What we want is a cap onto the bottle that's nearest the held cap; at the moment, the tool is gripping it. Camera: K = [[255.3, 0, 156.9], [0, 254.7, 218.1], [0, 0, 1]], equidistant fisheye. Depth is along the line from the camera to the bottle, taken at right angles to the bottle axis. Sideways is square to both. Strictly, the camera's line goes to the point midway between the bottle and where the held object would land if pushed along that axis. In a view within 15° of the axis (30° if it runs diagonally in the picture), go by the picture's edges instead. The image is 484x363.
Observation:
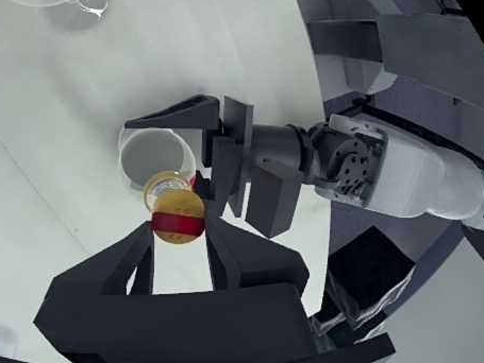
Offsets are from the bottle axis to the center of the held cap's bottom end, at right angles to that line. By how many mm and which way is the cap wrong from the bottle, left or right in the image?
2.1 mm right
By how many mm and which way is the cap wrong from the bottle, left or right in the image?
2.1 mm right
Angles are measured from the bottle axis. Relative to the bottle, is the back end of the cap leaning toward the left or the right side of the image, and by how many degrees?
Toward the left side, 12 degrees
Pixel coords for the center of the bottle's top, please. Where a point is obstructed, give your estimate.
[172, 207]
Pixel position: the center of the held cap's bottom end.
[178, 211]
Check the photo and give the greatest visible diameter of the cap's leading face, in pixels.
52 px
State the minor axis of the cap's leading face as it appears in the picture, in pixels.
44 px
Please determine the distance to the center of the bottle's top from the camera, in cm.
15.0 cm
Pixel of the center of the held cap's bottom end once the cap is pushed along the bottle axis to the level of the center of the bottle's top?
[176, 206]
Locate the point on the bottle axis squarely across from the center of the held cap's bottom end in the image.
[174, 212]
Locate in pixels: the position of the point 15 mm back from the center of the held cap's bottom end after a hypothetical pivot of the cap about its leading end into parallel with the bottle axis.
[185, 226]
